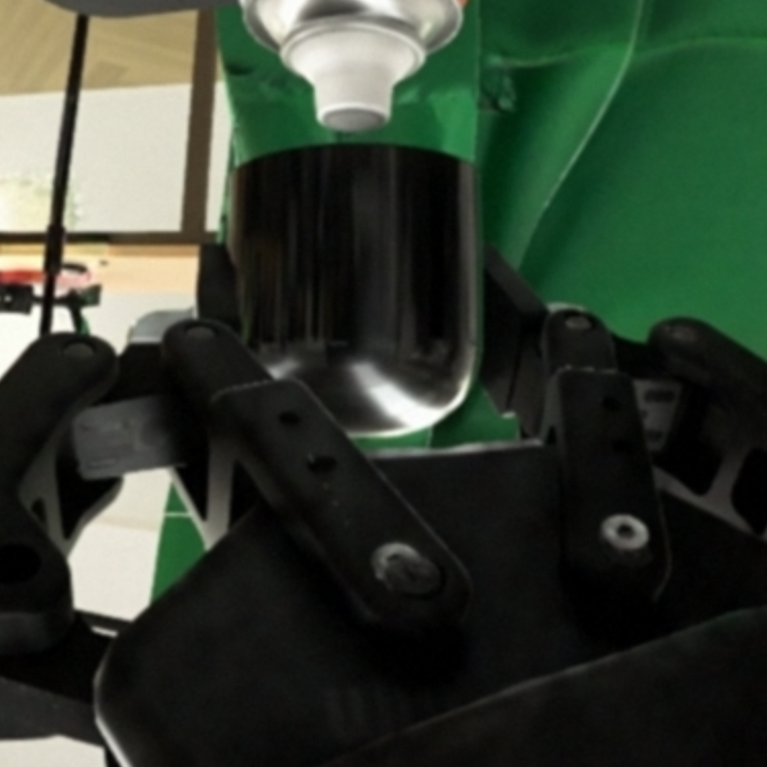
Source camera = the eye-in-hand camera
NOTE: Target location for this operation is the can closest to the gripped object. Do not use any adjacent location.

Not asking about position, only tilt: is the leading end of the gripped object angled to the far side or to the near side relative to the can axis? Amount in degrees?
near side, 1°
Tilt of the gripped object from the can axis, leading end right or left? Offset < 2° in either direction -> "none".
none
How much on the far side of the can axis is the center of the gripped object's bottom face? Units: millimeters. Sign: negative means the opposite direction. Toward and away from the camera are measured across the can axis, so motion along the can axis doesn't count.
2.8
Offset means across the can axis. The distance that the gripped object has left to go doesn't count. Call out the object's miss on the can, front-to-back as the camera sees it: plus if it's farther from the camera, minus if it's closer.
+2.8 mm
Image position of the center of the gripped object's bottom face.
[354, 181]
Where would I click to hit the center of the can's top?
[353, 121]
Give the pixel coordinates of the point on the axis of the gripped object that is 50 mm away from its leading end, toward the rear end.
[352, 421]
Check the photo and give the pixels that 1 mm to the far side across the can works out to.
1.7
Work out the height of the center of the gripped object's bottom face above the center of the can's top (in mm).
12.7 mm
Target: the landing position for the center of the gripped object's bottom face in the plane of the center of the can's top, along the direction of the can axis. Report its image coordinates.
[355, 125]
